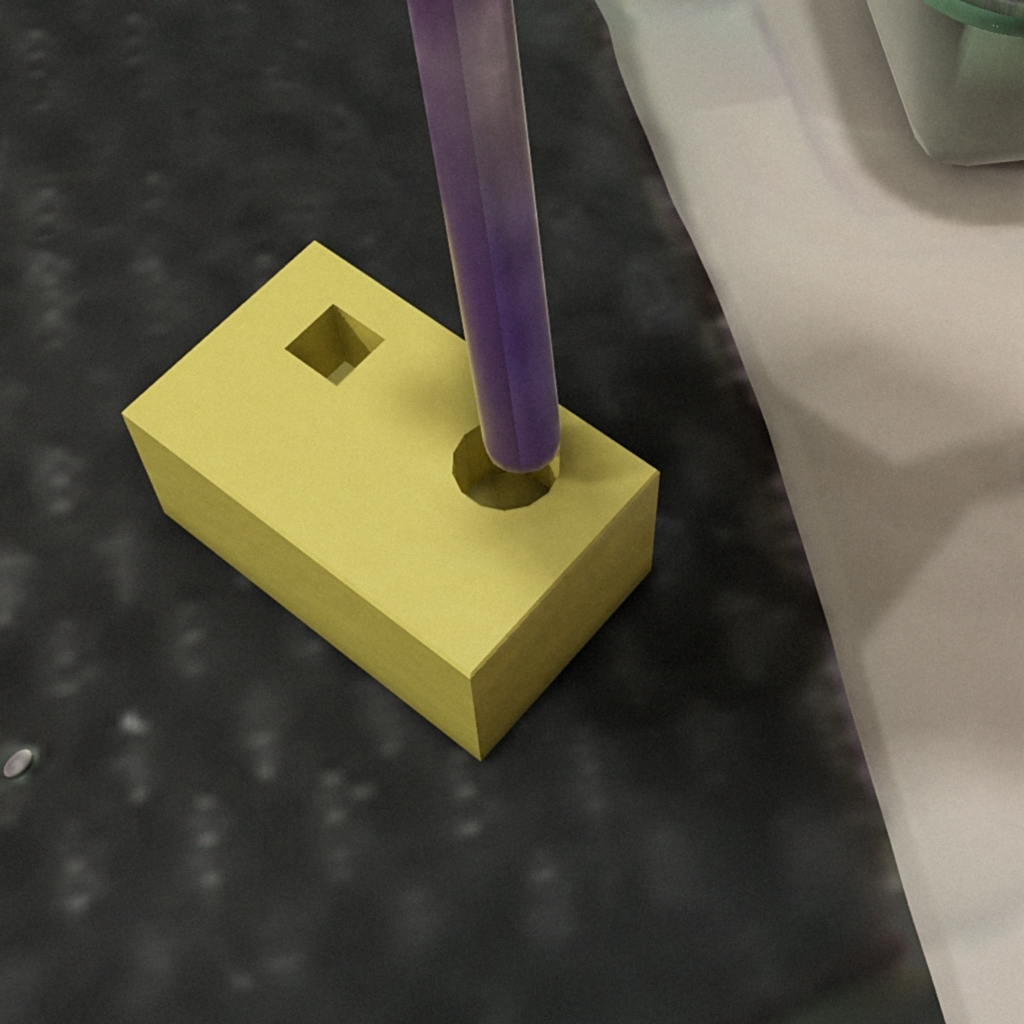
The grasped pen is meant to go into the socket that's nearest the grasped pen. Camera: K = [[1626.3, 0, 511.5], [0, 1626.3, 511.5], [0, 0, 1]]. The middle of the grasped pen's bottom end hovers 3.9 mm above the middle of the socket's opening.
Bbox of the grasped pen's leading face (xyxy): [490, 425, 558, 479]

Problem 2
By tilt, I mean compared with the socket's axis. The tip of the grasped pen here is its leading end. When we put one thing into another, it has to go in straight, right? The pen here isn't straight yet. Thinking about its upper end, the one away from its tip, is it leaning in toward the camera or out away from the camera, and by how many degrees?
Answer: Out away from the camera, 7 degrees.

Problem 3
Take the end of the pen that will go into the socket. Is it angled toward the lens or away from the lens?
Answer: Toward the lens
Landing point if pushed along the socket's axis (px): [524, 465]
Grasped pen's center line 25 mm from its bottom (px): [508, 334]
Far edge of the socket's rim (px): [503, 417]
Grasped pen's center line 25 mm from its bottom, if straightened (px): [519, 352]
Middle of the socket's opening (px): [505, 463]

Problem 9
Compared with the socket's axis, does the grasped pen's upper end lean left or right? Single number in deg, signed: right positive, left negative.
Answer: -3

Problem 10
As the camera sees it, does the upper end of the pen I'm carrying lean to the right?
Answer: No
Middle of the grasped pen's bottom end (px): [524, 451]
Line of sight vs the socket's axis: 32 deg
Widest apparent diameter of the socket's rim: 108 px
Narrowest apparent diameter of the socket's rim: 91 px

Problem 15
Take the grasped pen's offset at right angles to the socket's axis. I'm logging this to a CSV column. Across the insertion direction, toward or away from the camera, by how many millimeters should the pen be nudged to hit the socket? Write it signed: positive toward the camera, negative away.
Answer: -1
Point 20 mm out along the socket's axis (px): [500, 387]
